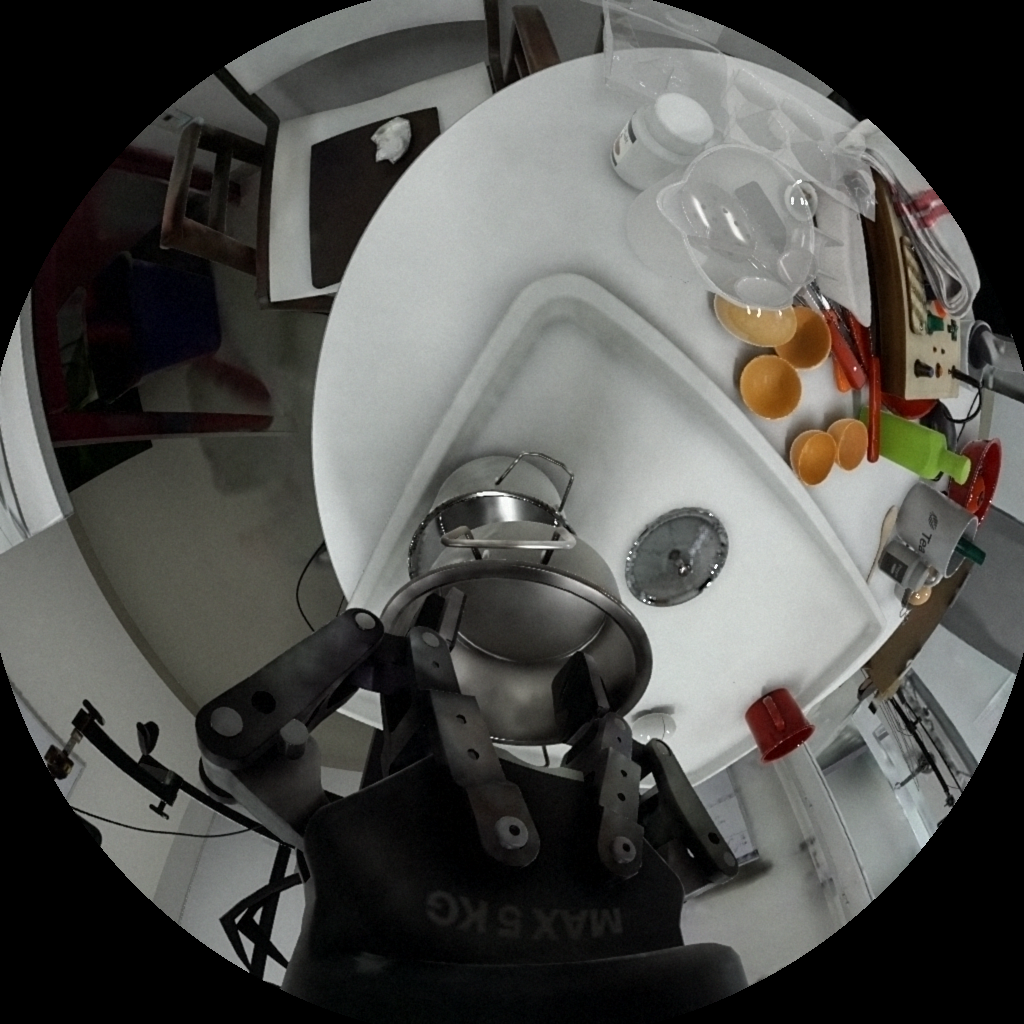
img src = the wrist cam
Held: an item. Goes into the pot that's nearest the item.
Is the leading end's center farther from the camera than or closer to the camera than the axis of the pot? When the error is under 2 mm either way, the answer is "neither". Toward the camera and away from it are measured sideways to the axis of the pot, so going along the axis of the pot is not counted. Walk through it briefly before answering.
Leading end at (522, 602), pot at (494, 573)
Gap along the axis ≈ 33.8 mm
Pushed straight in, it lands at (520, 560)
Its miss has a component of 12.6 px closer to the camera
Scale that way ≈ 1.54 px/mm
Offset = 12.6 / 1.54 = 8.2 mm
Final answer: closer
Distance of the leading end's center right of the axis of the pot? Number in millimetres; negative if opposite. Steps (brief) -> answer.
Leading end at (522, 602), pot at (494, 573)
Gap along the axis ≈ 33.8 mm
Pushed straight in, it lands at (520, 560)
Its miss has a component of 25.5 px right
Scale that way ≈ 1.89 px/mm
Offset = 25.5 / 1.89 = 13.5 mm
Final answer: 13.5
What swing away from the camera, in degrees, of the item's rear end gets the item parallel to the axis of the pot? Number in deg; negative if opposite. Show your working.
Leading end at (522, 602)
50 mm back along its center line: (507, 691)
If it were straight, that would be at (527, 693)
The difference has a component of 1.4 px closer to the camera
At about 1.63 px/mm, that's 1.4 / 1.63 = 0.9 mm
Its rear end leans asin(0.9 / 50) = 1° that way, so its leading end points farther from the camera
Final answer: 1
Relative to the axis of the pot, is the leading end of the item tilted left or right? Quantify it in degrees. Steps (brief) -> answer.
Leading end at (522, 602)
50 mm back along its center line: (507, 691)
If it were straight, that would be at (527, 693)
The difference has a component of 20.6 px left
At about 2.9 px/mm, that's 20.6 / 2.9 = 7.1 mm
Its rear end leans asin(7.1 / 50) = 8° that way, so its leading end points right
Final answer: 8° right
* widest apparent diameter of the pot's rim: 165 px
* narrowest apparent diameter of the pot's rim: 134 px
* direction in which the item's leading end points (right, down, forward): [0.13, -0.42, 0.90]
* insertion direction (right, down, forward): [-0.01, -0.44, 0.90]
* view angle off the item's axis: 40°
